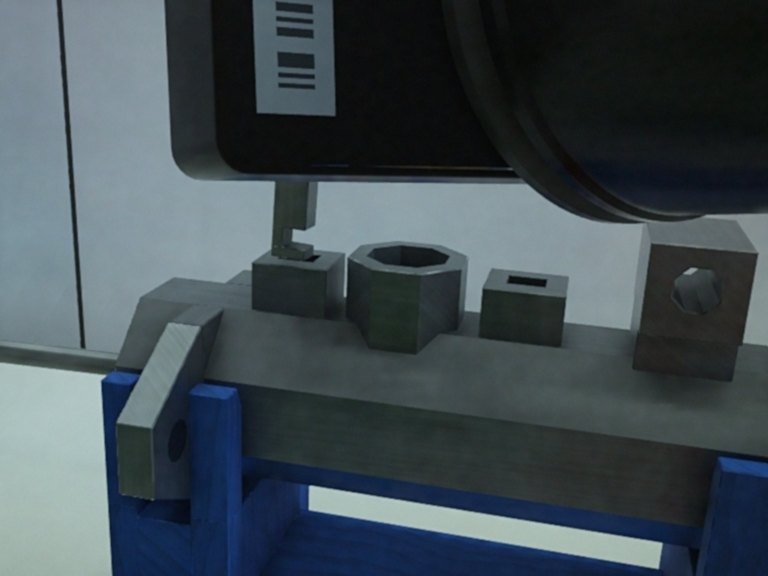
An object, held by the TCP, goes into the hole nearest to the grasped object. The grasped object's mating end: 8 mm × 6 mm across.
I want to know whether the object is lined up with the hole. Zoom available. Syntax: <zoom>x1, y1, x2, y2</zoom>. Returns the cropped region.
<zoom>190, 140, 350, 300</zoom>
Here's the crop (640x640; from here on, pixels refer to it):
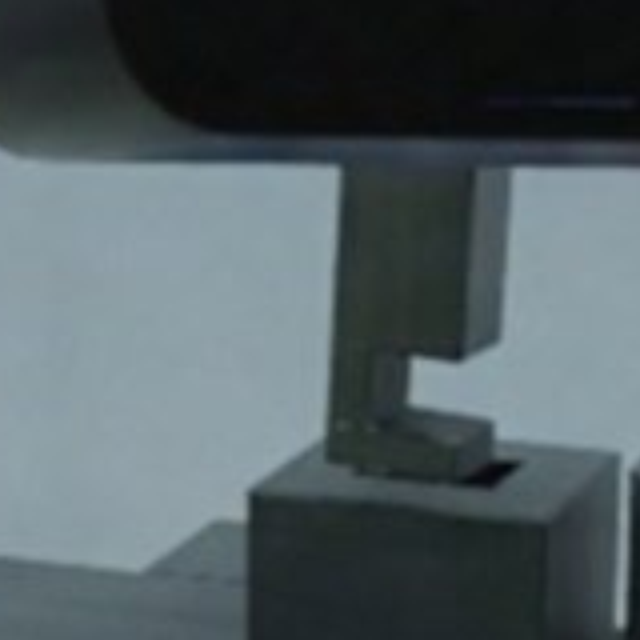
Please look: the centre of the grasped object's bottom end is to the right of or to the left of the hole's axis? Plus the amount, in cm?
left, 0.2 cm
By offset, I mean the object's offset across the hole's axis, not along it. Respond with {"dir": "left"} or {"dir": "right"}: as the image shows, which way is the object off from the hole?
{"dir": "left"}
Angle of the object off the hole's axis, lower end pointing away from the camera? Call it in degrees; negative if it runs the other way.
0
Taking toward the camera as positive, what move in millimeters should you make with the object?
-9 mm
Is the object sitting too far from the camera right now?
No
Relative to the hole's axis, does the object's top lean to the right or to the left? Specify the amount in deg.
right, 3°
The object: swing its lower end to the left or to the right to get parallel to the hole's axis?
right
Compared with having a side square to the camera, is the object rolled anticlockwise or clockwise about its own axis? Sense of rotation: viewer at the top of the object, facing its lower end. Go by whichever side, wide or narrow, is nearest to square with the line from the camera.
clockwise
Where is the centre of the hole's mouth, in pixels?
(438, 468)
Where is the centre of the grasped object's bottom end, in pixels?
(408, 463)
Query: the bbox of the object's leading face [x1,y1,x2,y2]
[320, 440, 495, 486]
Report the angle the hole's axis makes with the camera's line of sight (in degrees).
74°
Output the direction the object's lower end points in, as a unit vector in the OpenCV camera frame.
[-0.09, 0.95, 0.29]
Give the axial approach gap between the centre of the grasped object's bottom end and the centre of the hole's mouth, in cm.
0.3 cm
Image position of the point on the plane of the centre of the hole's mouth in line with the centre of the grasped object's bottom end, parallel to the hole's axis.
(408, 509)
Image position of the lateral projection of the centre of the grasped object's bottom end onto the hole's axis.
(439, 423)
